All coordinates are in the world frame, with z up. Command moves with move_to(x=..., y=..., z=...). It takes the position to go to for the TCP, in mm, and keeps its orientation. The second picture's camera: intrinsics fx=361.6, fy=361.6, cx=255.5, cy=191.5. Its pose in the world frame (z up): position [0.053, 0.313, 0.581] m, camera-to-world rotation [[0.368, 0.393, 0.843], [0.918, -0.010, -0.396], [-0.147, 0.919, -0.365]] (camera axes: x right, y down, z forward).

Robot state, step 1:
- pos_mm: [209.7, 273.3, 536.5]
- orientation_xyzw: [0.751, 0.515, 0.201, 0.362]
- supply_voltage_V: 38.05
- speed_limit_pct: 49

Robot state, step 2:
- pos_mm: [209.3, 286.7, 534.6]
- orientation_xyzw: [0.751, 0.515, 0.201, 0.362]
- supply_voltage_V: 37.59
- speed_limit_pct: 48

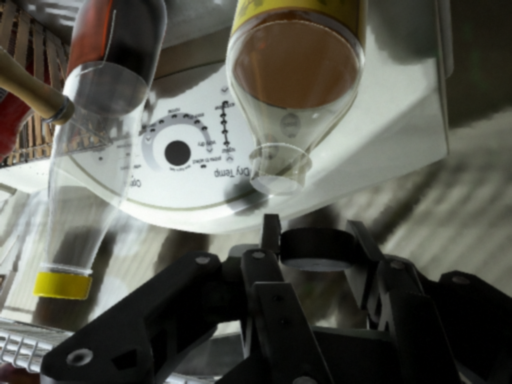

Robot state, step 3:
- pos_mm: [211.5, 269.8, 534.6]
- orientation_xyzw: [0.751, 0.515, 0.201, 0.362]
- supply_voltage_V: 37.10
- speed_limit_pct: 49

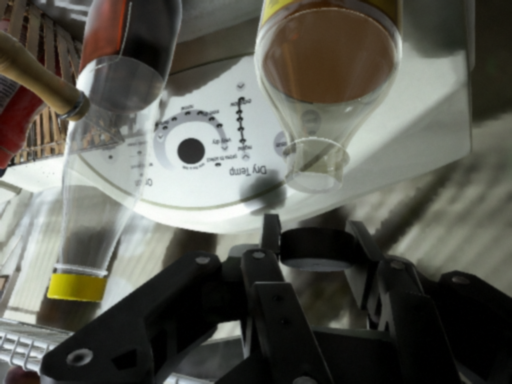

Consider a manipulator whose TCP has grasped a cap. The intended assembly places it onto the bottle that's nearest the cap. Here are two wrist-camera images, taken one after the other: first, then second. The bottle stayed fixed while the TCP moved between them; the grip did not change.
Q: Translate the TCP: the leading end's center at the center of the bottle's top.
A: move_to(x=206.0, y=267.3, z=513.0)
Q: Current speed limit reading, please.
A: 49%
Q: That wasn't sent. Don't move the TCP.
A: move_to(x=211.5, y=269.8, z=534.6)
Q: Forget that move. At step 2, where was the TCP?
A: [209.3, 286.7, 534.6]
